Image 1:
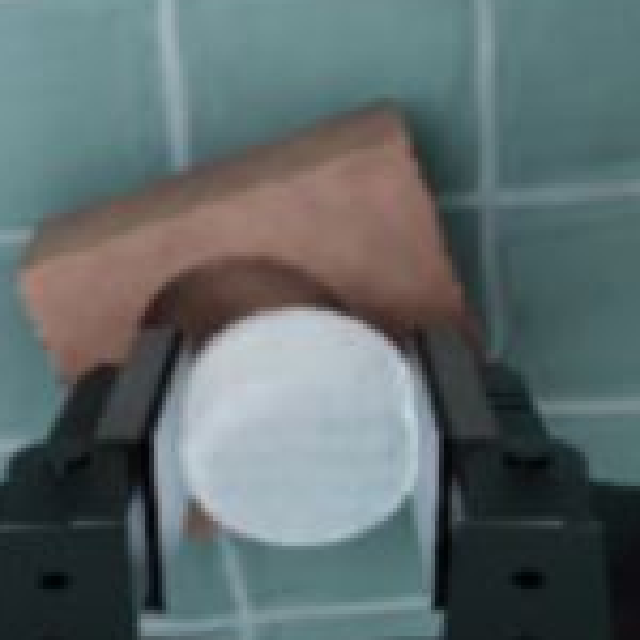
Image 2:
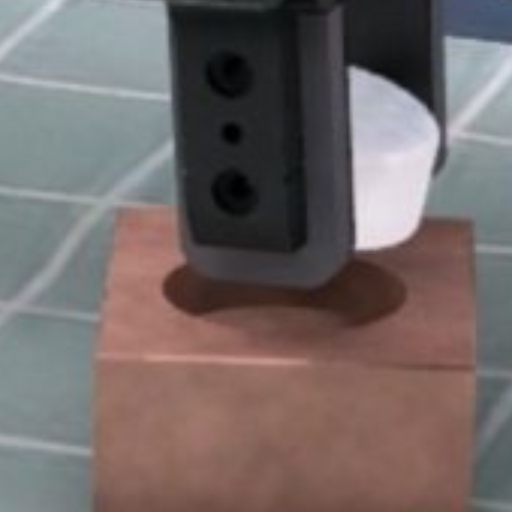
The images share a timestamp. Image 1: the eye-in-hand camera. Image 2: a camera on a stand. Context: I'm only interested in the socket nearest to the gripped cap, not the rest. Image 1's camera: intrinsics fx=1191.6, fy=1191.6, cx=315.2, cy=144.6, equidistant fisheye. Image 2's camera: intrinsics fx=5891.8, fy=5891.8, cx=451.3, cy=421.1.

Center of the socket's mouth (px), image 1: (246, 362)
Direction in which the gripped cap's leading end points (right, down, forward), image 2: [-0.24, 0.87, 0.44]
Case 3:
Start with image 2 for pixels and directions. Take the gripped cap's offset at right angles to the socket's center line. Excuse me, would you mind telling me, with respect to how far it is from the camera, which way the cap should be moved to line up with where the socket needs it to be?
Nearer the camera
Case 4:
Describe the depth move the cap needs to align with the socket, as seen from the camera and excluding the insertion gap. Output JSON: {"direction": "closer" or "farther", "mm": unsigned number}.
{"direction": "closer", "mm": 6.6}
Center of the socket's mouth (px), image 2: (284, 290)
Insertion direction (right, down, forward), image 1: [-0.04, -0.27, 0.96]
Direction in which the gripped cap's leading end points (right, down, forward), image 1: [-0.02, -0.48, 0.88]
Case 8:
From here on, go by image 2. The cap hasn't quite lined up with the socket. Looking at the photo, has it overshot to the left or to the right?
It has overshot to the right.
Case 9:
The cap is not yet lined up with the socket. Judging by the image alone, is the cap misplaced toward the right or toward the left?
Toward the right
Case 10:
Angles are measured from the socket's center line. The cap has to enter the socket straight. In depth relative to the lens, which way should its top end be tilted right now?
Away from the lens
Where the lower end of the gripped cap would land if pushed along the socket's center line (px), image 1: (297, 362)
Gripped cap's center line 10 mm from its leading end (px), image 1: (299, 449)
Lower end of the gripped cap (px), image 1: (298, 398)
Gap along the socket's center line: 10.9 mm
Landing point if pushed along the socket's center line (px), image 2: (304, 273)
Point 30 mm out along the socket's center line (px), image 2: (291, 73)
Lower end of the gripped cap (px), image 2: (307, 196)
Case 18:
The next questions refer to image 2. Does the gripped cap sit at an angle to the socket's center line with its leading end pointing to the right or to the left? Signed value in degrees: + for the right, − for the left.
-11.8
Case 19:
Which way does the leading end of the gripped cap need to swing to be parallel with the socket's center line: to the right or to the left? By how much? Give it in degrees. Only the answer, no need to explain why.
Right, 11.8°
